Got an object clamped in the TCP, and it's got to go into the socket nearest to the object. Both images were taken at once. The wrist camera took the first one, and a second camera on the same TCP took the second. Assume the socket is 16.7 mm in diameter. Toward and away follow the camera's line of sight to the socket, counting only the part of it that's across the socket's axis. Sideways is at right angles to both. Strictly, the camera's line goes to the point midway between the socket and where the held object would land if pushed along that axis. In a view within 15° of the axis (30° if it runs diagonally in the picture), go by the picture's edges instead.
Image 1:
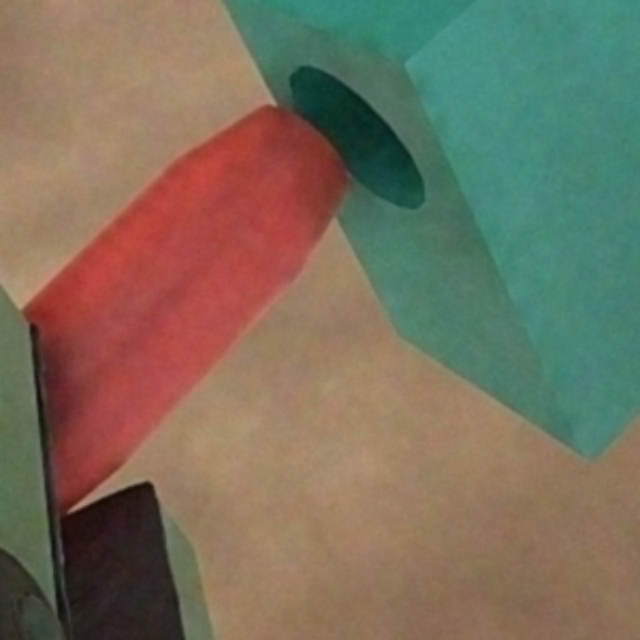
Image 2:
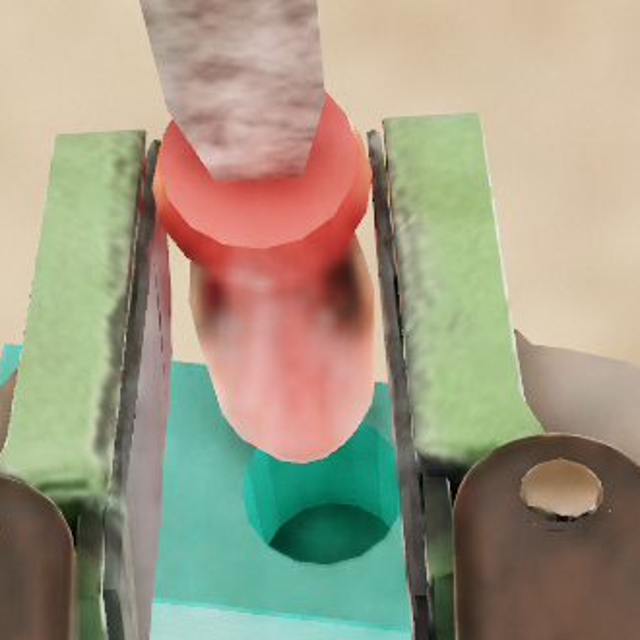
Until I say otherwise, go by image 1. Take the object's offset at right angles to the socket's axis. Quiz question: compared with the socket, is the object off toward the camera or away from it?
Away from it
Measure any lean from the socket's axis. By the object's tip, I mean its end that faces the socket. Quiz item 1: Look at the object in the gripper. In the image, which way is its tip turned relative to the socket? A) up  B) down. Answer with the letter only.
A
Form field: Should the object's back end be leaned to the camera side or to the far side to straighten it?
The back end should be leaned 8° to the far side.
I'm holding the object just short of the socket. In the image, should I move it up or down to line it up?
down
